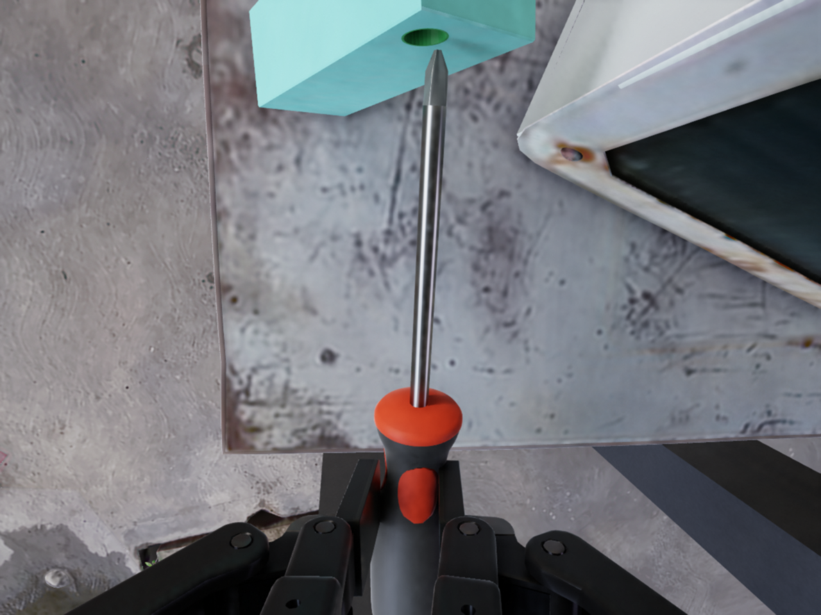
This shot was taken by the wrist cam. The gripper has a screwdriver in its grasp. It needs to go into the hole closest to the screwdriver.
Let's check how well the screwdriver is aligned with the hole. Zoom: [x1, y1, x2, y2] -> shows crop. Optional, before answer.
[340, 0, 530, 190]
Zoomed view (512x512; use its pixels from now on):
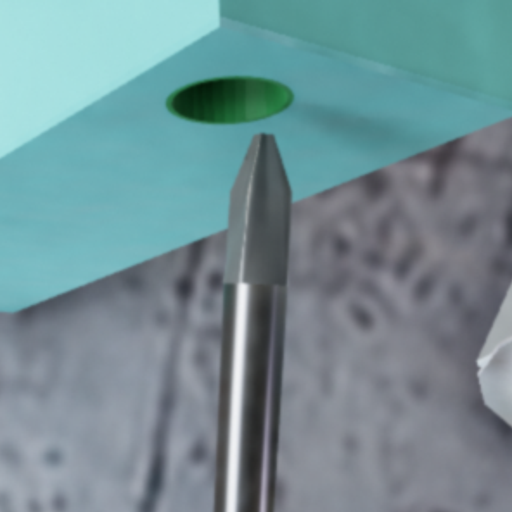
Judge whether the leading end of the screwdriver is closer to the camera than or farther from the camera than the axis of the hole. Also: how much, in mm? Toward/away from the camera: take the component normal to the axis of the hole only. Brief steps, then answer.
Leading end at [263, 134], hole at [229, 101]
Gap along the axis ≈ 3.3 mm
Pushed straight in, it lands at [262, 93]
Its miss has a component of 6.3 px closer to the camera
Scale that way ≈ 4.34 px/mm
Offset = 6.3 / 4.34 = 1.5 mm
Final answer: closer, 1.5 mm
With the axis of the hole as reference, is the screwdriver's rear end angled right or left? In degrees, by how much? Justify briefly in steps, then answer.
Leading end at [263, 134]
20 mm back along its center line: [250, 379]
If it were straight, that would be at [270, 376]
The difference has a component of 19.3 px left
At about 11.04 px/mm, that's 19.3 / 11.04 = 1.7 mm
Its rear end leans asin(1.7 / 20) = 5° that way, so its leading end points right
Final answer: left, 5°
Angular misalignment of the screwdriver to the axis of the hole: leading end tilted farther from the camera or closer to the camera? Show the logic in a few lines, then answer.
If it were straight, the screwdriver would be seen about 72° from end-on
It's seen about 83° from end-on
Its rear end leans 83 - 72 = 11° farther from the camera, so its leading end points closer to the camera
Final answer: closer
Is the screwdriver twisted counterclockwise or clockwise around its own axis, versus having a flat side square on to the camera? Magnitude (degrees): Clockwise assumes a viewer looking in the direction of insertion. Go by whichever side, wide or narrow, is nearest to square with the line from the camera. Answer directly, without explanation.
clockwise, 24°
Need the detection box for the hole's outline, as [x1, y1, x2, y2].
[171, 78, 287, 122]
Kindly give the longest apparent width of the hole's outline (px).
116 px
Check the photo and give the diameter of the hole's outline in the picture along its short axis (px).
43 px
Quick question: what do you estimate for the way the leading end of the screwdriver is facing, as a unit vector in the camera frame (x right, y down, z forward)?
[0.04, -0.93, -0.38]
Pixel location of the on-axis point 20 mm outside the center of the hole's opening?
[237, 342]
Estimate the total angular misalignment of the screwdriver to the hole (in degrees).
12°
